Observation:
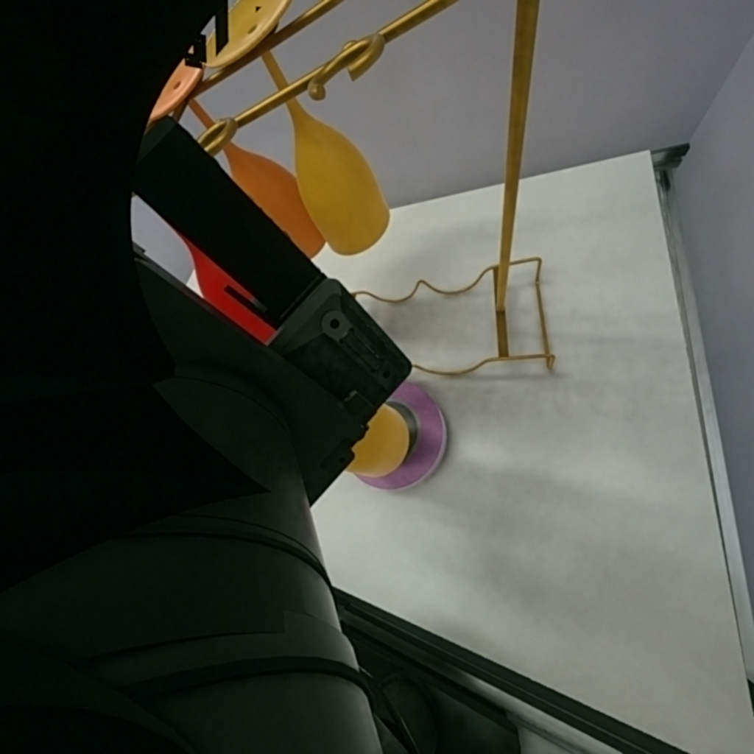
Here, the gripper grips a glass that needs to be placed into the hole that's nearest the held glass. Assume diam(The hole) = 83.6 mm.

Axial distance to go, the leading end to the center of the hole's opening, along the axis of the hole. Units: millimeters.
Hard to tell from this far: about 35 to 72 mm. A closer look would help.

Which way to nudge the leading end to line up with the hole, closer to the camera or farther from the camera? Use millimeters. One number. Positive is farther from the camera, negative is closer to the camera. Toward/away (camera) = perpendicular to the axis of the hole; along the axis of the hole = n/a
11.5
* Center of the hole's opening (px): (387, 430)
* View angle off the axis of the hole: 22.0 degrees
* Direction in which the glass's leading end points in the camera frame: [0.38, 0.36, 0.85]
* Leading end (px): (374, 439)
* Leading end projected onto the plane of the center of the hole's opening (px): (389, 445)

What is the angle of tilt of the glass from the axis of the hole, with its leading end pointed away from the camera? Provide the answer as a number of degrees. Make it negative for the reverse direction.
-0.9
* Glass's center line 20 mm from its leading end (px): (367, 436)
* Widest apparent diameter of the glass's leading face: 73 px
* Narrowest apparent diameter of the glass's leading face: 64 px
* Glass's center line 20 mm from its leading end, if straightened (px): (368, 436)
